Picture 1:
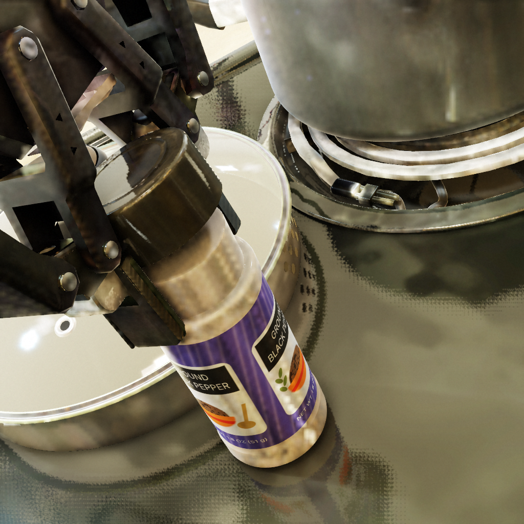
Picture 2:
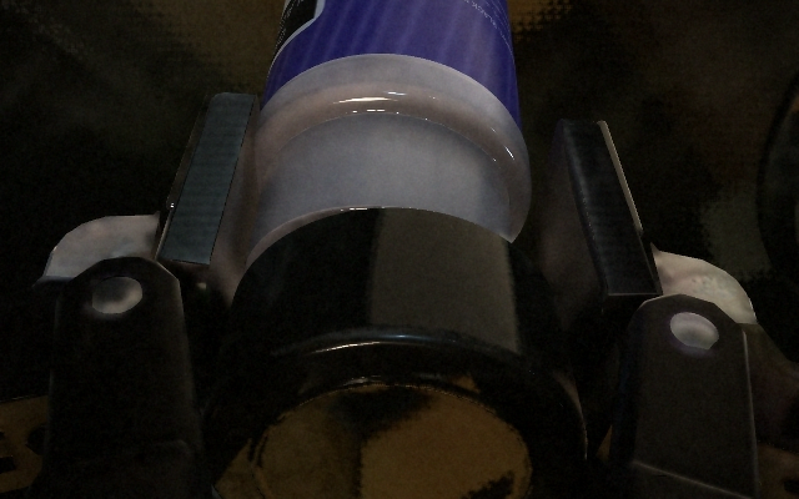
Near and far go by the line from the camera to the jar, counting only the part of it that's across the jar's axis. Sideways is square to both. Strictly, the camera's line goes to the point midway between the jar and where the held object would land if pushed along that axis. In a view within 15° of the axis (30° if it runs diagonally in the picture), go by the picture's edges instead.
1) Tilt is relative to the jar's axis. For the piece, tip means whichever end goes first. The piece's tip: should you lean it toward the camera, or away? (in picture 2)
toward
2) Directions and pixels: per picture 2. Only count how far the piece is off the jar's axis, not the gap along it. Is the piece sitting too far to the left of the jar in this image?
No
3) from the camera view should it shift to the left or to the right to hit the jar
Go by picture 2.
to the left
